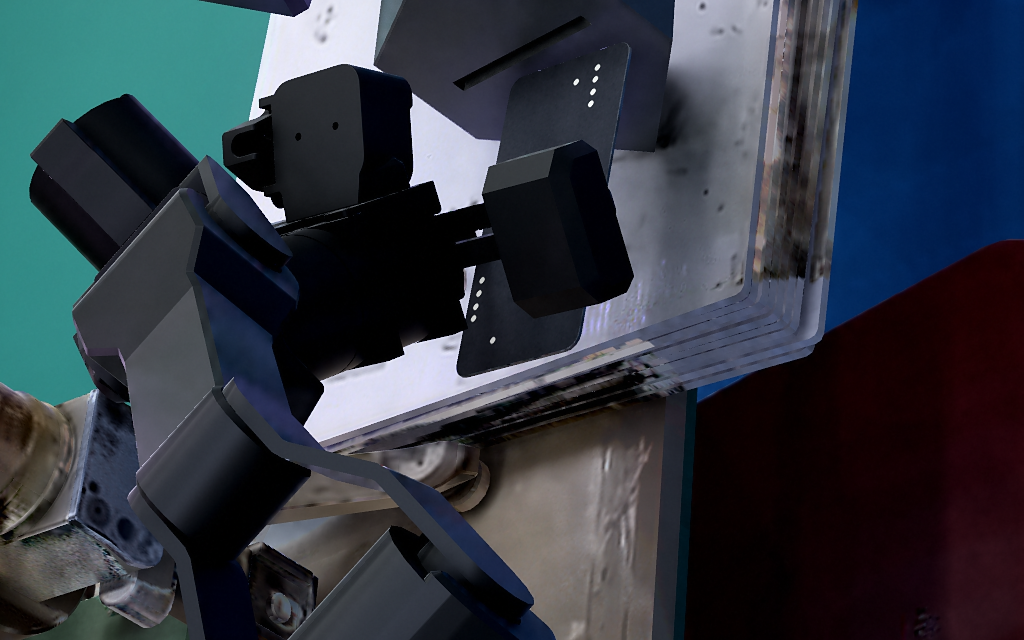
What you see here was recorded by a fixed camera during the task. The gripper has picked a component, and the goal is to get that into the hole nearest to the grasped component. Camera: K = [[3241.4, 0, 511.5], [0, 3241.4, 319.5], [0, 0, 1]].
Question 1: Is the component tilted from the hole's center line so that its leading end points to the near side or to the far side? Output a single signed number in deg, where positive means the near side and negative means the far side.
+7.7
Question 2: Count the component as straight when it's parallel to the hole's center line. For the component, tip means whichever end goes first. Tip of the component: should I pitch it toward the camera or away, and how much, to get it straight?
Away, 7.7°
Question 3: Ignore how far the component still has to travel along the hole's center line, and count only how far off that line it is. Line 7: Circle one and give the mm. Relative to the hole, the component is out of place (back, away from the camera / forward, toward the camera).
Forward, toward the camera, 7 mm
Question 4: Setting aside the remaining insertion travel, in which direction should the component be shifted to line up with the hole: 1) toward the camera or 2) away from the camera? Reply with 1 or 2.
2
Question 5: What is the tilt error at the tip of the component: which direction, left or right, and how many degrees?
Right, 5.2°
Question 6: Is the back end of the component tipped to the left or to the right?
left
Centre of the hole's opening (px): (521, 53)
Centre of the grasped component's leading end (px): (572, 60)
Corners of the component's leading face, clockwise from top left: (516, 77), (626, 39), (629, 42), (519, 79)
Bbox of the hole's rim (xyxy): [452, 15, 592, 91]
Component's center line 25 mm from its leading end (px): (562, 109)
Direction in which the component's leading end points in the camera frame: [0.17, -0.88, 0.44]
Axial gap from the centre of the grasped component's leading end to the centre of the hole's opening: 7 mm
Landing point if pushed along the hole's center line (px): (573, 47)
